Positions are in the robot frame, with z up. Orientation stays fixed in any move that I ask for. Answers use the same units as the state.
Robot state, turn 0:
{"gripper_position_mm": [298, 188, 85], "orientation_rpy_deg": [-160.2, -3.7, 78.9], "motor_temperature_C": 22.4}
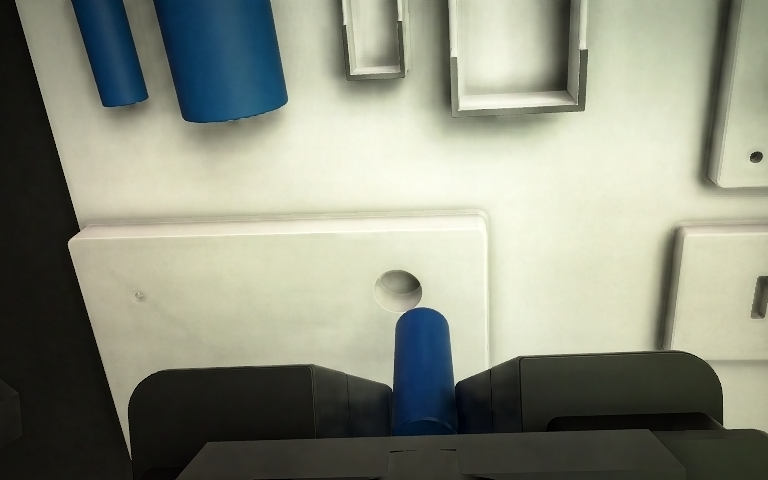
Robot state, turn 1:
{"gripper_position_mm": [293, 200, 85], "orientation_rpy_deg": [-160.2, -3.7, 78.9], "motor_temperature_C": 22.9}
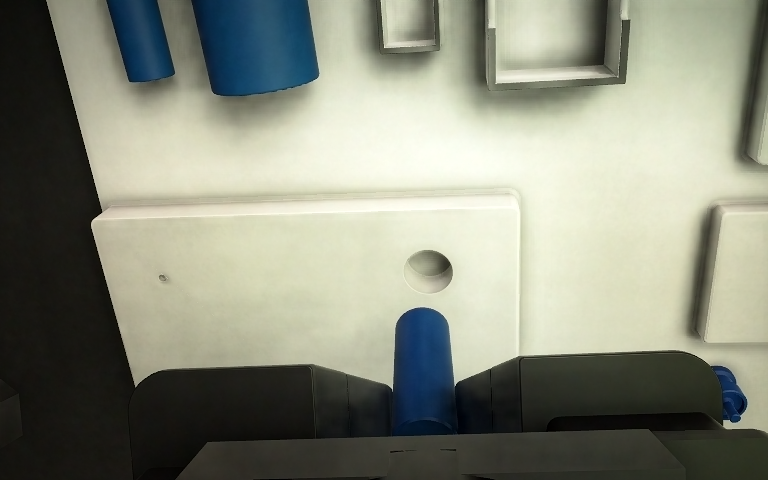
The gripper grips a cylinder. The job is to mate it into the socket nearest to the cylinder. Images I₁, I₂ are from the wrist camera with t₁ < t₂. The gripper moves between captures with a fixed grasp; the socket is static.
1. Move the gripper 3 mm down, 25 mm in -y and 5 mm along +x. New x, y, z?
[298, 175, 82]

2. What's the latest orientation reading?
[-160.2, -3.7, 78.9]

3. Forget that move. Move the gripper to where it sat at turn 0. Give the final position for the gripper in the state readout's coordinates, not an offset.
[298, 188, 85]

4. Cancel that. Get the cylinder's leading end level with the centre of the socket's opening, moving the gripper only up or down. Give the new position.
[293, 200, 52]
